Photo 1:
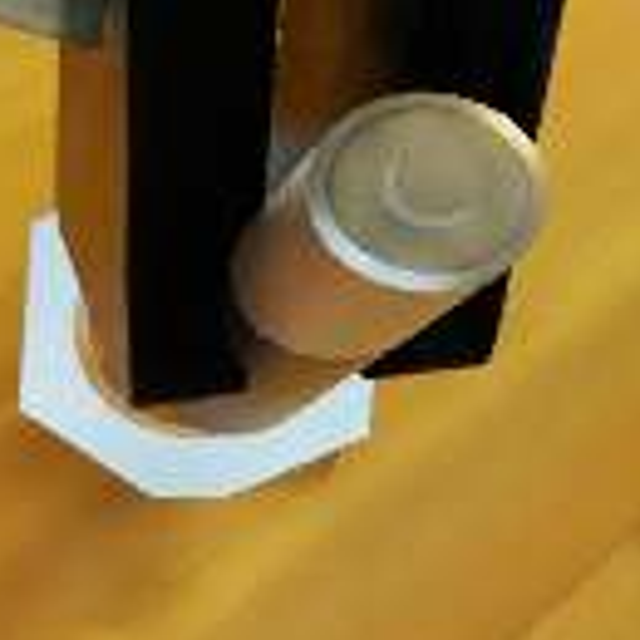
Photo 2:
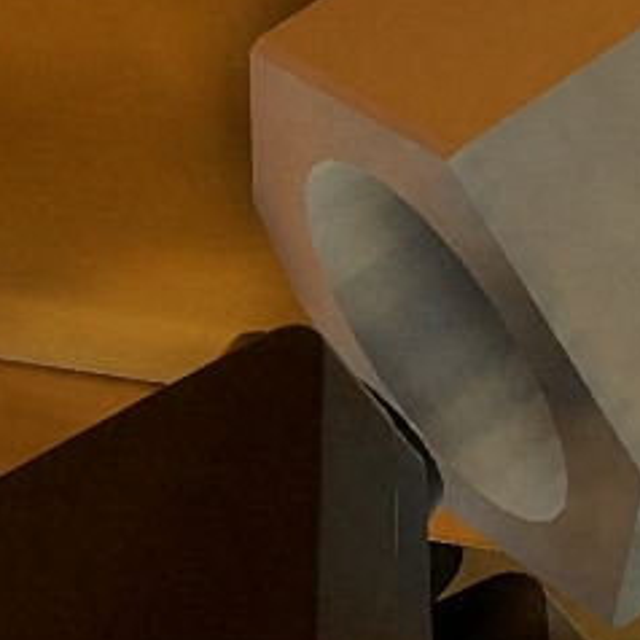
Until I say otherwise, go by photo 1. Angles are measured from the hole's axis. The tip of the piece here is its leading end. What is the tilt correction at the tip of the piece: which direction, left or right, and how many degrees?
Right, 10.0°

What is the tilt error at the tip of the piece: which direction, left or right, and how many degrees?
Left, 10.0°

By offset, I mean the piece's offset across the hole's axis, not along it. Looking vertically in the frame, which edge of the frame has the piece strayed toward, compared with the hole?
The bottom edge

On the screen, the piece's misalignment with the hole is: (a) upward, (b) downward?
(b) downward

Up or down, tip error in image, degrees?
Down 14.9°

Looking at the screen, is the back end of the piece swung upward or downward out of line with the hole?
upward

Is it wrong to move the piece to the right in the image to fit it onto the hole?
Yes

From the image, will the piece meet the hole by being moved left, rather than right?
Yes

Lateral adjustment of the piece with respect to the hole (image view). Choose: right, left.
Left
